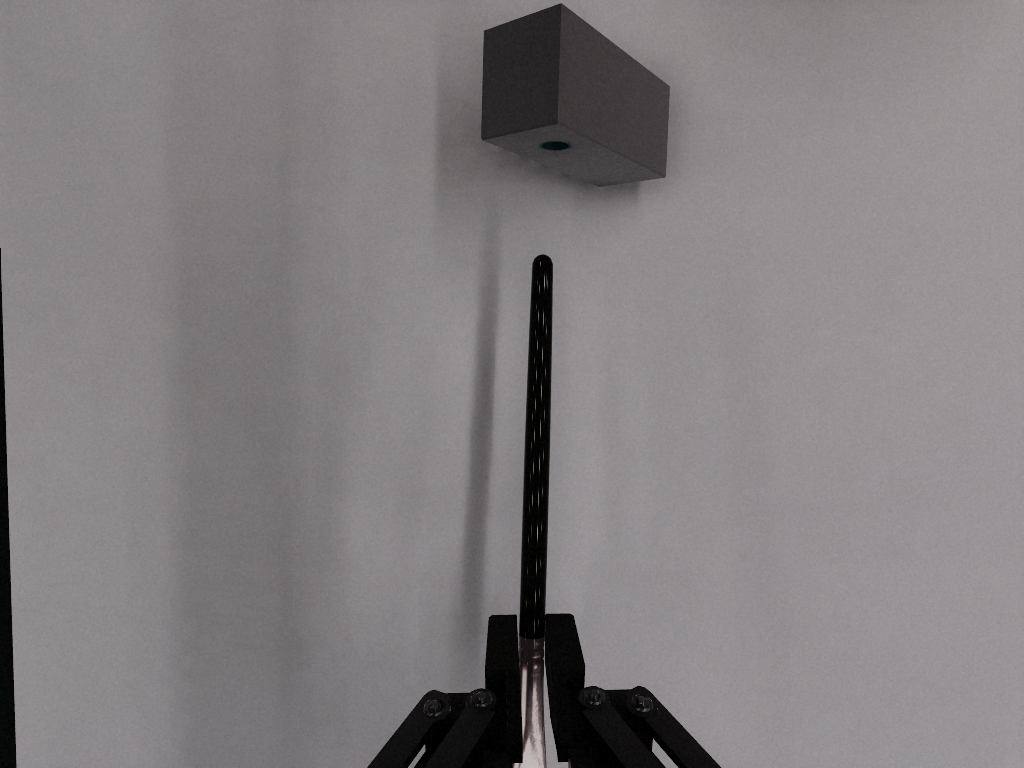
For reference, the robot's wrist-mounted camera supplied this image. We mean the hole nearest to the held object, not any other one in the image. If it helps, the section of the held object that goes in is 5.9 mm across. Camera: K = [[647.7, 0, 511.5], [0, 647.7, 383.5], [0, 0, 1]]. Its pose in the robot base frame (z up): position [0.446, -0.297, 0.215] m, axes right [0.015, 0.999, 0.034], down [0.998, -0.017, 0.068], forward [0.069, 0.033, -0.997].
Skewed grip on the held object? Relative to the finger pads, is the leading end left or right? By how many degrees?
0 degrees

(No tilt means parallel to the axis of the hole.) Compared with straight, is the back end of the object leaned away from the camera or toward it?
Toward the camera

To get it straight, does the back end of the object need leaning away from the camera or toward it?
Away from the camera

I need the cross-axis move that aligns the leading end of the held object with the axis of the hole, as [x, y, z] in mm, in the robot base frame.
[0.1, 2.2, 2.5]

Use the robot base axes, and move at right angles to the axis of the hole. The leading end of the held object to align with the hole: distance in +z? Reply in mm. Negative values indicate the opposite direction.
+2.5

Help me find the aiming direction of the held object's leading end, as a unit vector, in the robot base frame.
[-0.99, 0.05, -0.10]

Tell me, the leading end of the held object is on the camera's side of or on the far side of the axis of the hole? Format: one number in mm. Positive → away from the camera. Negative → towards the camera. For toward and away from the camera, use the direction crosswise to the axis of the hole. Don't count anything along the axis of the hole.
+2.4

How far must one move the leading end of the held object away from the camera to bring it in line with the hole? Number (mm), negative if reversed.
-2.4

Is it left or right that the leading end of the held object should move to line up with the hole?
right

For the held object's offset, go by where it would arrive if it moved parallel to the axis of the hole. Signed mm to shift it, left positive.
-2.4 mm

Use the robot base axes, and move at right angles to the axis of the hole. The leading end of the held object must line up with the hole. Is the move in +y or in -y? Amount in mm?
+y, 2.2 mm

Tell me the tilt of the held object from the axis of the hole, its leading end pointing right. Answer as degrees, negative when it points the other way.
0
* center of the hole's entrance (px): (555, 145)
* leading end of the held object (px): (542, 254)
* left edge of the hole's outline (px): (541, 145)
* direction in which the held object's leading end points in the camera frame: [0.03, -1.00, 0.04]

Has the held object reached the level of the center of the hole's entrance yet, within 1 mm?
no
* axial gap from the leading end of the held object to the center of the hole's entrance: 27.8 mm
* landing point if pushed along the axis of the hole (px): (546, 148)
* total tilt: 6 degrees
